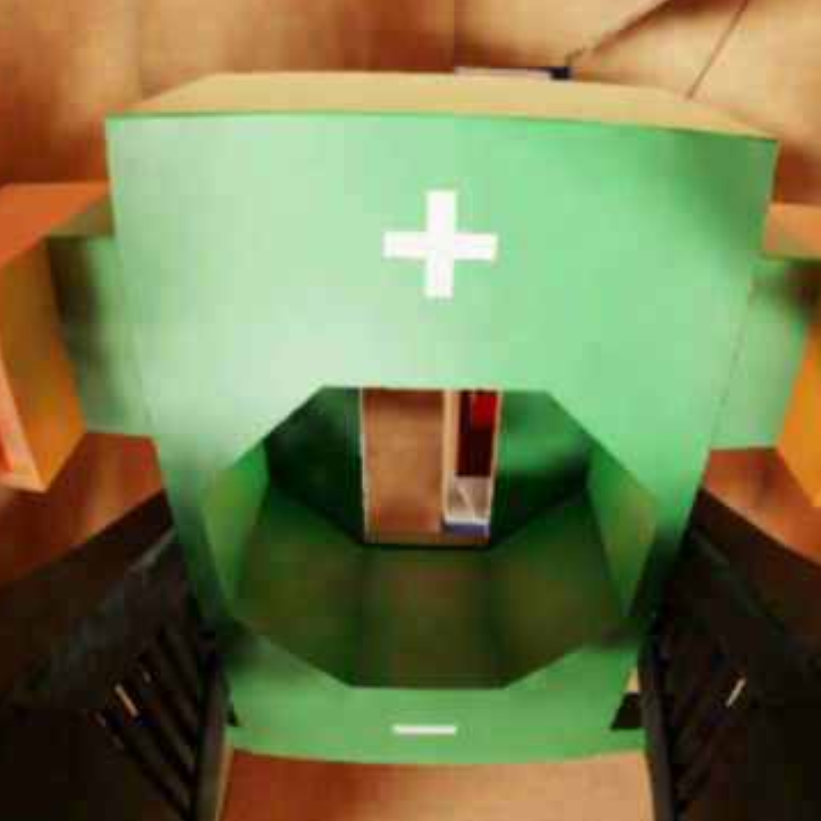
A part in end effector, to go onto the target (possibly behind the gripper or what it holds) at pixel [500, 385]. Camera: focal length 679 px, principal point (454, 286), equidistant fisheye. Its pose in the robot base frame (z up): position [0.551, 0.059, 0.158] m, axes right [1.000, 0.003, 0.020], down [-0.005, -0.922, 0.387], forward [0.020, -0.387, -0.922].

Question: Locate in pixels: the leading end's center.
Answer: (429, 416)
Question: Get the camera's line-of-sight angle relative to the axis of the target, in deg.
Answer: 31
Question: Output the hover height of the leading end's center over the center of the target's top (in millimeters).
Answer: 14.8
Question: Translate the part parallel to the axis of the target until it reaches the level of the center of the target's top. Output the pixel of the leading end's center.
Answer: (430, 367)
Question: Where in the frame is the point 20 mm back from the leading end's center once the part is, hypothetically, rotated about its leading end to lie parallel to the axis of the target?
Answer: (427, 502)
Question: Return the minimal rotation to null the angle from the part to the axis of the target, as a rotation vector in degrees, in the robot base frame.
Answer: [-1, 0, 0]
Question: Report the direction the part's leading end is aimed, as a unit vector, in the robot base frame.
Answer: [-0.01, 0.01, -1.00]
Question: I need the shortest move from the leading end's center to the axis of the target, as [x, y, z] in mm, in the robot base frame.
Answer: [12.0, -3.7, 0.0]
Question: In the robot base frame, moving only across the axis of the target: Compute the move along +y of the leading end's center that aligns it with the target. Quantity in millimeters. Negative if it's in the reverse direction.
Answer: -3.7
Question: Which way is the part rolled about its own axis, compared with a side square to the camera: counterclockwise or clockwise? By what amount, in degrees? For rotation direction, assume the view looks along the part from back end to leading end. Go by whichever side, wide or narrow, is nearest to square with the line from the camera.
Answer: 1° clockwise
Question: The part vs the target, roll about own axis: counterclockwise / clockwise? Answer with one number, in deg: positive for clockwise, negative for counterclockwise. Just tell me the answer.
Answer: 1
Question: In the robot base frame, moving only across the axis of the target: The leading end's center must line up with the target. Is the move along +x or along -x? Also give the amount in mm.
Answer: 12.0 mm +x
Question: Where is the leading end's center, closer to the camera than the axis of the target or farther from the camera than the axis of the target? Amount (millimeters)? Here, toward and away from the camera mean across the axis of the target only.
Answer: 4.5 mm closer
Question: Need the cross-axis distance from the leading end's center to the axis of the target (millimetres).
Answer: 12.6
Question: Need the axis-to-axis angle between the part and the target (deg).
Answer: 1
